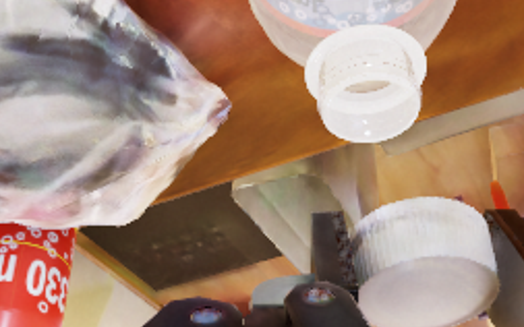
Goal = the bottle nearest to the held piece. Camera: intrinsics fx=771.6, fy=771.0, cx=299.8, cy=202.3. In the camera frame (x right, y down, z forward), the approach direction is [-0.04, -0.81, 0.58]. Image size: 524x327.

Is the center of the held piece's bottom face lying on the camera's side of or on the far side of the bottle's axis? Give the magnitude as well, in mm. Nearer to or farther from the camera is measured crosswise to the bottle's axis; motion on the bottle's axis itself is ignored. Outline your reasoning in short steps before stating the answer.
Leading end at (416, 240), bottle at (370, 111)
Gap along the axis ≈ 43.4 mm
Pushed straight on, it lands at (394, 93)
Its miss has a component of 14.2 px towards the camera
Scale that way ≈ 2.7 px/mm
Offset = 14.2 / 2.7 = 5.3 mm
So: 5.3 mm to the camera's side
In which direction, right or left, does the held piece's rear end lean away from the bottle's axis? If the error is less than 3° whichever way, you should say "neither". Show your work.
Leading end at (416, 240)
10 mm back along its center line: (423, 279)
If it were straight, that would be at (422, 280)
The difference has a component of 1.3 px right
At about 4.87 px/mm, that's 1.3 / 4.87 = 0.3 mm
Its rear end leans asin(0.3 / 10) = 2° that way, so its leading end points left
So: neither
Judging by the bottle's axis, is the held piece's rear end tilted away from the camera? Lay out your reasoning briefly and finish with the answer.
Leading end at (416, 240)
10 mm back along its center line: (423, 279)
If it were straight, that would be at (422, 280)
The difference has a component of 1.5 px towards the camera
At about 2.36 px/mm, that's 1.5 / 2.36 = 0.6 mm
Its rear end leans asin(0.6 / 10) = 3° that way, so its leading end points away from the camera
So: no
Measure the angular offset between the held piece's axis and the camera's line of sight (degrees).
54
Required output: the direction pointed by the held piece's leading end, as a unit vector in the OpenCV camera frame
[-0.05, -0.77, 0.64]
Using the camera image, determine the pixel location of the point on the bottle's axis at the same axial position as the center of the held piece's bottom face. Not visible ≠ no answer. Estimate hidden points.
(388, 256)
